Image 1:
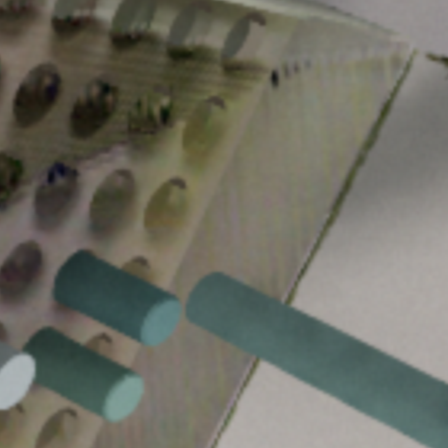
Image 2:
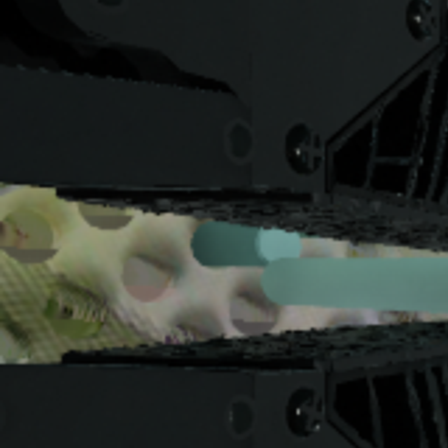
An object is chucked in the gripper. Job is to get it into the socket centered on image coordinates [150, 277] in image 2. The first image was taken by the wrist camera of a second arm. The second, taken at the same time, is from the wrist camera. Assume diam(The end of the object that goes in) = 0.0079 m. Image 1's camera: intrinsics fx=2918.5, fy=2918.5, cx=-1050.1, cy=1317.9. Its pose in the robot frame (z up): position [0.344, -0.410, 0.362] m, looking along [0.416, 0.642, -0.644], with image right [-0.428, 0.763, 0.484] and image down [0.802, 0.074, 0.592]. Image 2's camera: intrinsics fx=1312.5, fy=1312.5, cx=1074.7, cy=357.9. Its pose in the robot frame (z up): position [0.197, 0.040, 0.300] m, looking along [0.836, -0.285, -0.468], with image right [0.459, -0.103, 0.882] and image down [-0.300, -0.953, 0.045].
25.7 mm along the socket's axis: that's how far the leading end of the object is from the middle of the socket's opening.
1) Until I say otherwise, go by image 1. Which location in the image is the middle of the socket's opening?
(111, 197)
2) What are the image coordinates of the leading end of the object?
(203, 296)
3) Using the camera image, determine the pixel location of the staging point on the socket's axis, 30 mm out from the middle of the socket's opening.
(261, 266)
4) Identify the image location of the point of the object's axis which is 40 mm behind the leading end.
(416, 404)
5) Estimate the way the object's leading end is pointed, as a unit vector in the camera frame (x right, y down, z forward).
[-0.47, -0.60, 0.64]
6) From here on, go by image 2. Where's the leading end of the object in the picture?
(282, 281)
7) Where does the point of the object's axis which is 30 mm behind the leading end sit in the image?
(401, 284)
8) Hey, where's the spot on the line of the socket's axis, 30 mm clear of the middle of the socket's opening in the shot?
(253, 280)
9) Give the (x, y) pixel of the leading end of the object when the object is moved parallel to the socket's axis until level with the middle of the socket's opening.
(195, 278)
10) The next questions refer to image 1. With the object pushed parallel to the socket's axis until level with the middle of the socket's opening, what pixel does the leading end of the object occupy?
(78, 235)
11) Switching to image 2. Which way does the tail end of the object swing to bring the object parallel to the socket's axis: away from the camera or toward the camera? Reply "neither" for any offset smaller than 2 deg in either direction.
neither
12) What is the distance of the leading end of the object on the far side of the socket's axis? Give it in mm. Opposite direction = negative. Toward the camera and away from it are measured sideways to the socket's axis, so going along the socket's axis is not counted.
7
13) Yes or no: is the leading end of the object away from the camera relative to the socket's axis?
yes
